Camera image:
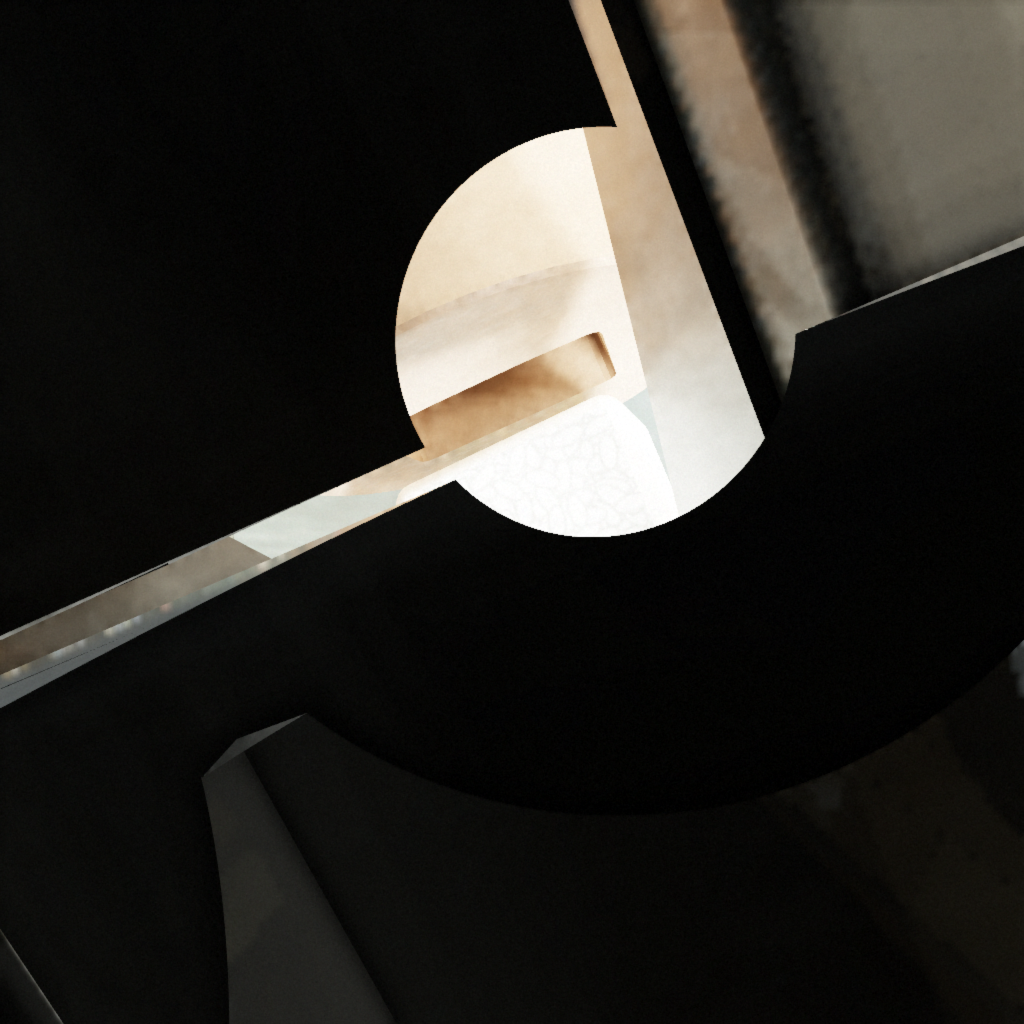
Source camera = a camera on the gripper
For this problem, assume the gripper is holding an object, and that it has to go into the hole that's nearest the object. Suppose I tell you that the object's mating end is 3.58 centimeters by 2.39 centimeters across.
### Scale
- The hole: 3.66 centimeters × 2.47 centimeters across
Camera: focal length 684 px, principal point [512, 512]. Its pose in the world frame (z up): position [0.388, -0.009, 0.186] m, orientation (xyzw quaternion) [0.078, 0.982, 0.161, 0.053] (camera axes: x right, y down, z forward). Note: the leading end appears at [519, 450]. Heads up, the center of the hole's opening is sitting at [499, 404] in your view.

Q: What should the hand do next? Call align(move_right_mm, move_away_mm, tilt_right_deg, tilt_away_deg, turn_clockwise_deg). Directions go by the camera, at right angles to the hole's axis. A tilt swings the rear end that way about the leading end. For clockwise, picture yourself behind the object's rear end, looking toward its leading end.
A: align(-0.4, 0.2, 0, 0, 6)
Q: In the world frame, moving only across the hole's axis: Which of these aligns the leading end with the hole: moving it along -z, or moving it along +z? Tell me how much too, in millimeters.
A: -z, 0.2 mm
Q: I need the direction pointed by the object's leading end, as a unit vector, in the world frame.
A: [0.24, -0.87, -0.43]
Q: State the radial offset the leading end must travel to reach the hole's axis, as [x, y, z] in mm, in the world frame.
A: [0.4, 0.2, -0.2]
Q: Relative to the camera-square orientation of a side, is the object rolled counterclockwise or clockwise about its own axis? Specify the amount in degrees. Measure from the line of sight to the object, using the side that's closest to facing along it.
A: counterclockwise, 15.2°
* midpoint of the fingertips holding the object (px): [602, 672]
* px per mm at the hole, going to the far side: 2.0
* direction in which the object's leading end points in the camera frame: [-0.35, -0.92, 0.16]
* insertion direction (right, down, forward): [-0.35, -0.92, 0.16]
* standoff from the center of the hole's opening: 8.0 mm
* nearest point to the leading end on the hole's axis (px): [517, 451]
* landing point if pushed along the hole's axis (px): [501, 403]
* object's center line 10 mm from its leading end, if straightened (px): [543, 511]
